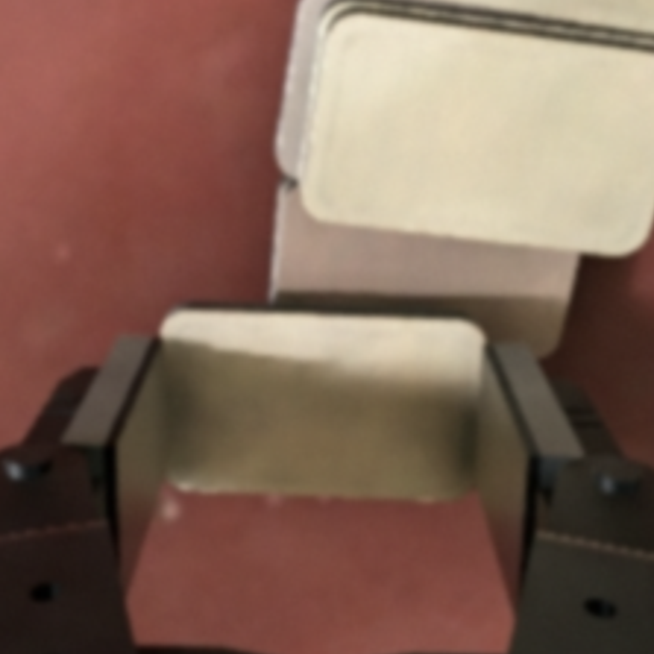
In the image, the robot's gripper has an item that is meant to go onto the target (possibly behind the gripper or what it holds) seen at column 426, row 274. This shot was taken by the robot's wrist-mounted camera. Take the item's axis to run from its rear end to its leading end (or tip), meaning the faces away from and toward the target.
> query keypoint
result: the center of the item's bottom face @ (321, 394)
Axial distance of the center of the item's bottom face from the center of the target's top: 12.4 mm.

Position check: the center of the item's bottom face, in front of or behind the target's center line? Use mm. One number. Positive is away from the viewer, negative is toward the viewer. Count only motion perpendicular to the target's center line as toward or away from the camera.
10

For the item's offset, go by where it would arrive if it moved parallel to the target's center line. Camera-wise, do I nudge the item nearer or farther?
nearer

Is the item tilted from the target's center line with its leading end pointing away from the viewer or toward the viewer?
away

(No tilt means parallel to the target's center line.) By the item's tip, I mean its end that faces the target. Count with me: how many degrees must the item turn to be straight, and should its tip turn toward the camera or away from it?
11 degrees, toward the camera.

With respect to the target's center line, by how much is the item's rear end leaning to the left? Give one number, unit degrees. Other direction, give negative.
1

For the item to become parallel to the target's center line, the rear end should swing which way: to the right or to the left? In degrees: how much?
right, 1°

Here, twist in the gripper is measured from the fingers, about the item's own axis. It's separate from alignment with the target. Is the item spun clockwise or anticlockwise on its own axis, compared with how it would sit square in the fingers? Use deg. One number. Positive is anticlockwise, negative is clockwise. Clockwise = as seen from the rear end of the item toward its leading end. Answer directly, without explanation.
-1

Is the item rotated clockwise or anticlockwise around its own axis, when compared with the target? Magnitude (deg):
anticlockwise, 5°

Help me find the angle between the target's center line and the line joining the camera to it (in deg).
30°

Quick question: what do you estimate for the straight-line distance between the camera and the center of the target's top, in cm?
16.5 cm

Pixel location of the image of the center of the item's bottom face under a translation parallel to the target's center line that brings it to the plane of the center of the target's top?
(316, 350)
